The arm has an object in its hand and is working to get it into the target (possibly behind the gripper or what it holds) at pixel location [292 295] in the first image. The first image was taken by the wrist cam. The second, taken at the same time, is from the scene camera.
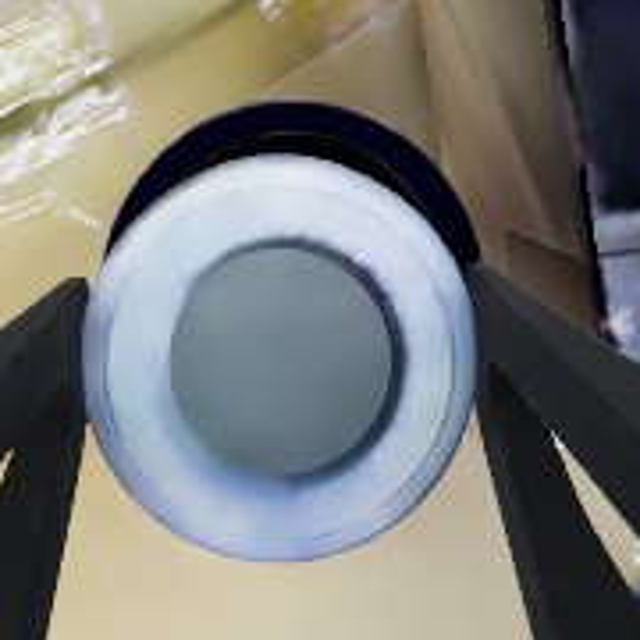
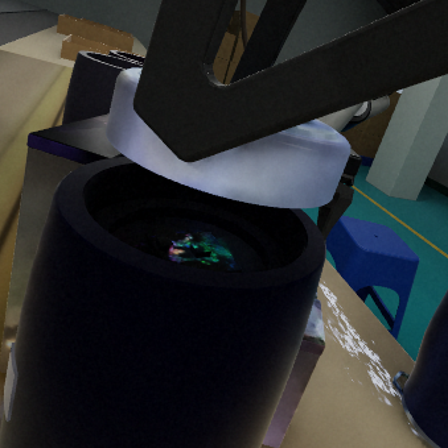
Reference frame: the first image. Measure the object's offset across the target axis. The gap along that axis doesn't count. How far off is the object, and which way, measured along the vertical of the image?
2.7 mm toward the bottom
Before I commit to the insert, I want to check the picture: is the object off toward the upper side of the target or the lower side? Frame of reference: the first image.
It's off toward the lower side in the picture.
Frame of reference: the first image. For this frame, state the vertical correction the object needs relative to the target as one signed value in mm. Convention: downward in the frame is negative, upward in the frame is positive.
+2.7 mm
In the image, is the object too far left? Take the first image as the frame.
Yes
